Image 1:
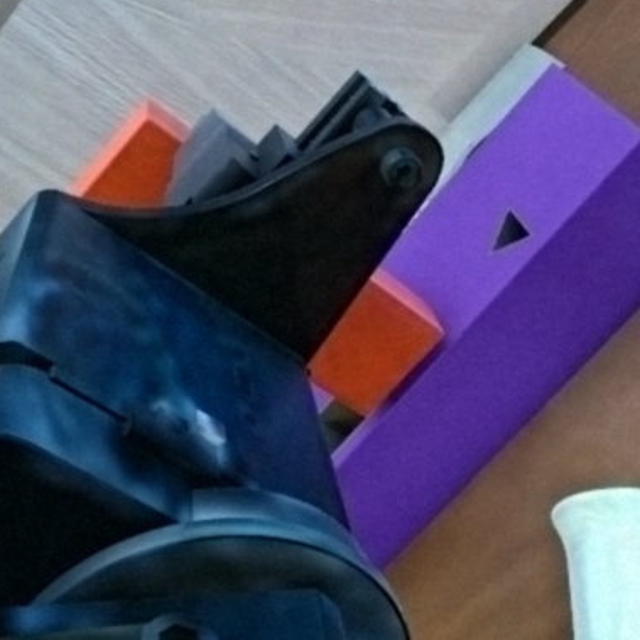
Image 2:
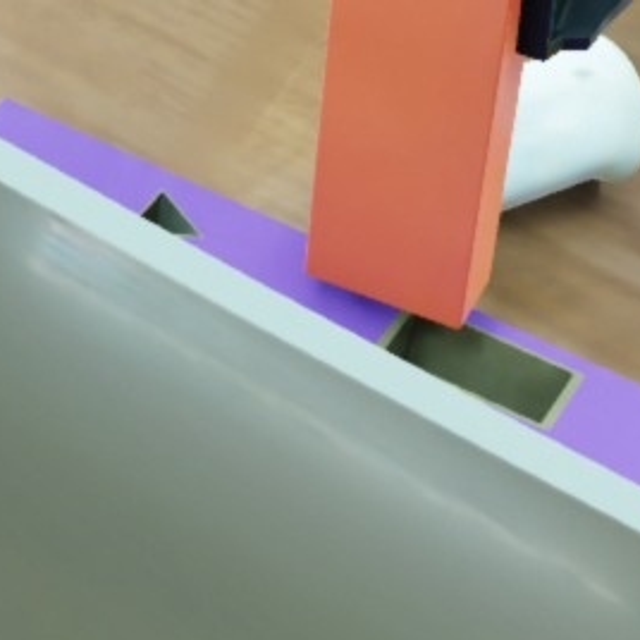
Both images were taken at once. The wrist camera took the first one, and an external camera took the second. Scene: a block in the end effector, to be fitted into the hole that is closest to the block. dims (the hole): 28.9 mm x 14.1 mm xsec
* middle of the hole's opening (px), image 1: (354, 401)
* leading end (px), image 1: (398, 359)
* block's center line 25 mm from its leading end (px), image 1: (323, 308)
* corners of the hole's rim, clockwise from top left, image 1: (383, 344), (399, 381), (325, 461), (314, 420)
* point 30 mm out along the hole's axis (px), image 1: (263, 354)
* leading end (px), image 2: (396, 278)
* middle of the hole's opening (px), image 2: (478, 363)
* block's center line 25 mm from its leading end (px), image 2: (410, 166)
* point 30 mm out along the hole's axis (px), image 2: (515, 227)
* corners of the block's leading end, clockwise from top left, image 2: (335, 225), (489, 280), (459, 331), (303, 275)
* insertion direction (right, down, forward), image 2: [-0.14, 0.66, 0.74]
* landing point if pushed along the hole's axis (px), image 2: (392, 295)
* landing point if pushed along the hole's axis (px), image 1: (409, 366)
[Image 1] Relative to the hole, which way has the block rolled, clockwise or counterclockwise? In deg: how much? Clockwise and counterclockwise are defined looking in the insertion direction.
3° counterclockwise
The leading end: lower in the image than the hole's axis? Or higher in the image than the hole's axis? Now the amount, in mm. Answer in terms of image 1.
13.8 mm higher
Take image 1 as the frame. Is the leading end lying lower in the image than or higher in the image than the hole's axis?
higher
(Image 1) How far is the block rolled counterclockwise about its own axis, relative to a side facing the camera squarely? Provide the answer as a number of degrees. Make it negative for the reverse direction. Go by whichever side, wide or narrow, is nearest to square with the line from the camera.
-20
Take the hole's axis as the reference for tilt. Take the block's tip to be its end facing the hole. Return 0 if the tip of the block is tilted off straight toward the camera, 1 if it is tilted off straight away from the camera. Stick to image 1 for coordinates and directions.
0
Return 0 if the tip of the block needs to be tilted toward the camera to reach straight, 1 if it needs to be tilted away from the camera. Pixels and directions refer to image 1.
1
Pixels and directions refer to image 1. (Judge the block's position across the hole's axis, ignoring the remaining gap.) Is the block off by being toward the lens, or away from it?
Toward the lens, 14.3 mm.
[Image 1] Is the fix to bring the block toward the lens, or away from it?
Away from the lens, 14.3 mm.
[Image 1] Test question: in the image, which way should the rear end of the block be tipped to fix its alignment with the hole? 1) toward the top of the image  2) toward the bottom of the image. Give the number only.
2
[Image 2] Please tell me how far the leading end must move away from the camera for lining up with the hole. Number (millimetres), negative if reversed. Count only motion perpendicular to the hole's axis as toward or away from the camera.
-10.9
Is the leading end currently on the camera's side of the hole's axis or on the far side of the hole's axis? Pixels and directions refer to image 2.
far side
